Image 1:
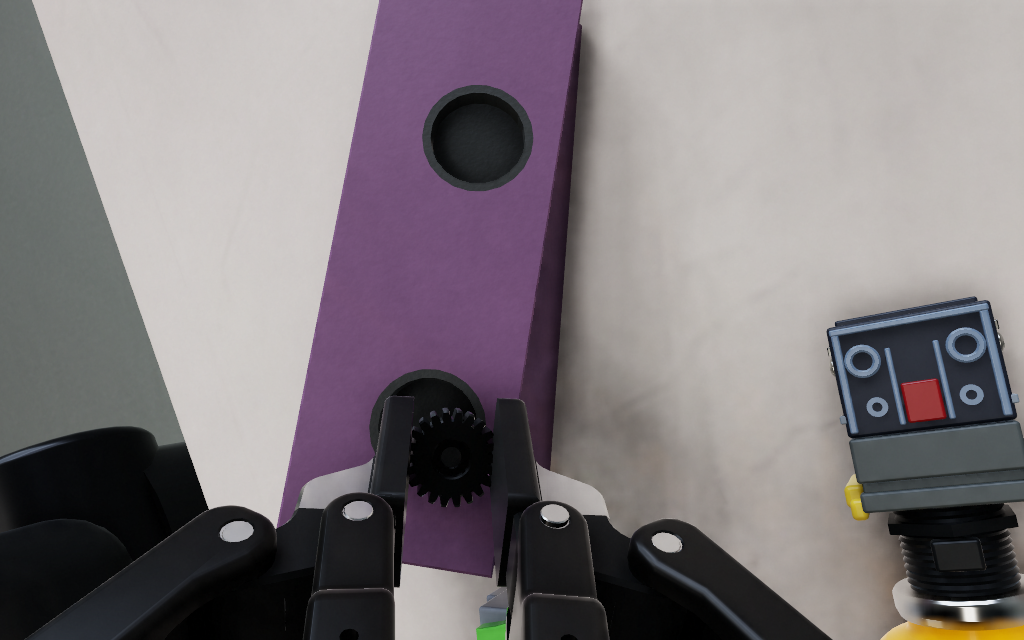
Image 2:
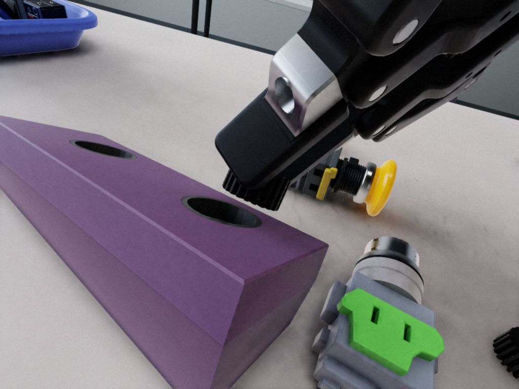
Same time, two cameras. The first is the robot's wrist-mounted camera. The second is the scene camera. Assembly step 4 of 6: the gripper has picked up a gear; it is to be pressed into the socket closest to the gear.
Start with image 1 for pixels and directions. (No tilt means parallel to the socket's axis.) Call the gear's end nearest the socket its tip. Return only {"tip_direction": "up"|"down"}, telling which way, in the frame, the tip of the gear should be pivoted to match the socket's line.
{"tip_direction": "down"}
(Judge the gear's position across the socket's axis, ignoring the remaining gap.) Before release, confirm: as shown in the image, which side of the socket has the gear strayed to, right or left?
Right
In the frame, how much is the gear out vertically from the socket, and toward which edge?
6.0 mm, toward the bottom edge
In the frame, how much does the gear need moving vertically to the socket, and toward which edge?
6.0 mm, toward the top edge
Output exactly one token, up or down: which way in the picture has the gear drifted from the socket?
down
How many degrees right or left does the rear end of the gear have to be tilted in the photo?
6° left.
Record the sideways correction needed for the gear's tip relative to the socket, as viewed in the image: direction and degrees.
Right, 6°
